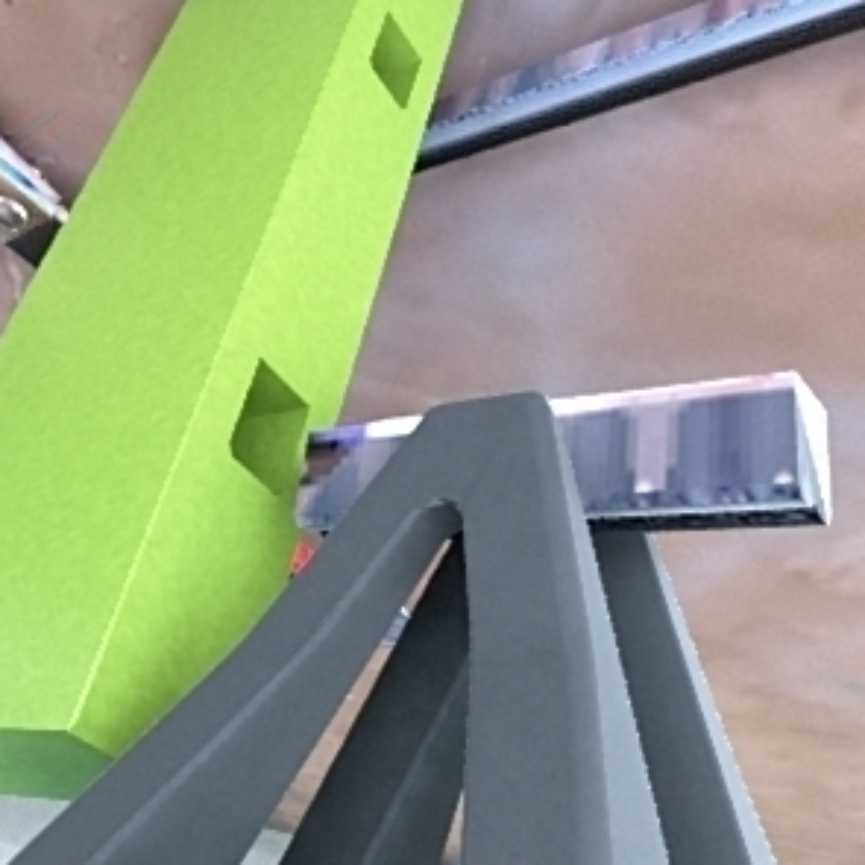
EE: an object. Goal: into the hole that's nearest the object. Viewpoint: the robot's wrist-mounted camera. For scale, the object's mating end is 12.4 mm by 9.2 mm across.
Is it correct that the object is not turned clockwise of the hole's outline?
Yes
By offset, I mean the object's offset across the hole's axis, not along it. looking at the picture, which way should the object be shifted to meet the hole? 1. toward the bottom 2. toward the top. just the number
2
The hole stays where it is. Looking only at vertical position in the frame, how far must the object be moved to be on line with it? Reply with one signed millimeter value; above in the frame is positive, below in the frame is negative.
+8.6 mm
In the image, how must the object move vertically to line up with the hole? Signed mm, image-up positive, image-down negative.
+8.6 mm
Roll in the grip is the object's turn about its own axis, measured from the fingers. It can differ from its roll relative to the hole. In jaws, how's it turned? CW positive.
-10°
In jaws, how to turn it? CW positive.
+10°
